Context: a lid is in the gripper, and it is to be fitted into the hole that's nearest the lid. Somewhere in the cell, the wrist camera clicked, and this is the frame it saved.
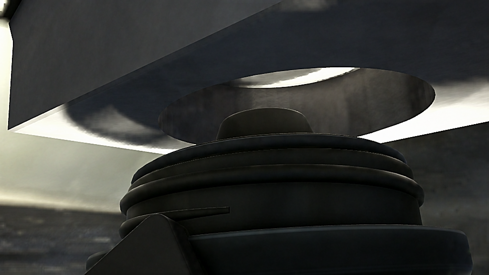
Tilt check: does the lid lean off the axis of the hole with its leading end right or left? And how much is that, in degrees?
0 degrees

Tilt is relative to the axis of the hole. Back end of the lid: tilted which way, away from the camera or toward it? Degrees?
Toward the camera, 6°

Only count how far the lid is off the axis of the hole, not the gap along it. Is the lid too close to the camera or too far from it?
Too close

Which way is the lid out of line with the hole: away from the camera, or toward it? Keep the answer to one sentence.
It is out of line toward the camera.

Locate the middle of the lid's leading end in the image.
(263, 123)

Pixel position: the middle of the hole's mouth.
(293, 119)

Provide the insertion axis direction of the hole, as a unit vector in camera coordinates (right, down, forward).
[-0.07, -0.97, 0.24]

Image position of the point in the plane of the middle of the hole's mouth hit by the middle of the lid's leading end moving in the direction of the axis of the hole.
(262, 116)

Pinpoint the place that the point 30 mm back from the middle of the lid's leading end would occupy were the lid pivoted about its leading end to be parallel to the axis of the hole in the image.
(272, 233)

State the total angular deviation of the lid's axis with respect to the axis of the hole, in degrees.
6 degrees
